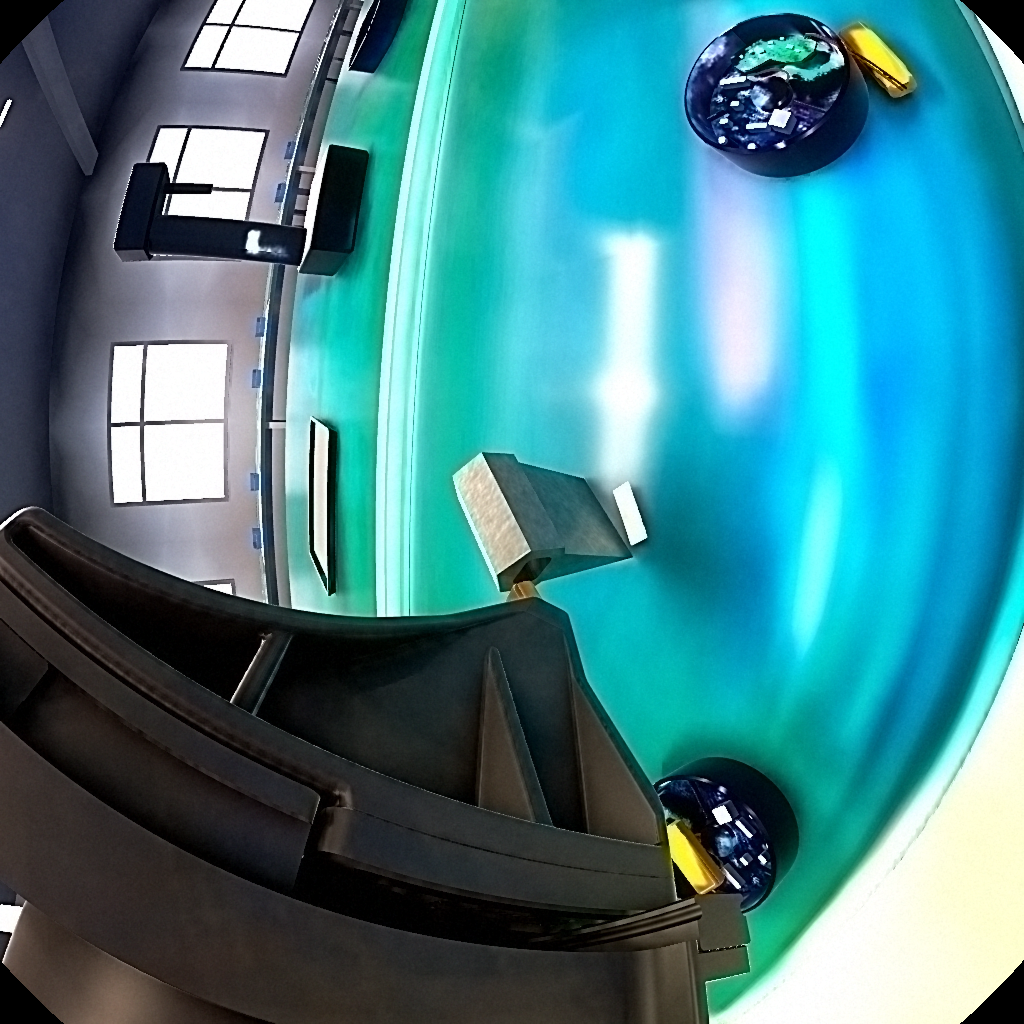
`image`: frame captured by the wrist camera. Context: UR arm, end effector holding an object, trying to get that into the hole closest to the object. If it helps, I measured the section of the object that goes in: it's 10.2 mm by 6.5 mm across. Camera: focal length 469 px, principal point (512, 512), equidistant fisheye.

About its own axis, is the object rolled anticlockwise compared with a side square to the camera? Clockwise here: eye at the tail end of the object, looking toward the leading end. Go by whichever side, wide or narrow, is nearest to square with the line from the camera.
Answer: no
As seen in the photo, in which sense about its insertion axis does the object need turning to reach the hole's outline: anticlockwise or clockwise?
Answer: clockwise
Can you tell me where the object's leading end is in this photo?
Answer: (516, 589)
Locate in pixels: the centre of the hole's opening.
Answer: (531, 570)
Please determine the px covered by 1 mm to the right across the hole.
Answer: 3.4
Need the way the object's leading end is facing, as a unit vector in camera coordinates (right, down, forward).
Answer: [-0.47, -0.71, 0.53]
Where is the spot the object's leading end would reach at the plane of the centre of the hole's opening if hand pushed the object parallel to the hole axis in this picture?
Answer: (512, 580)
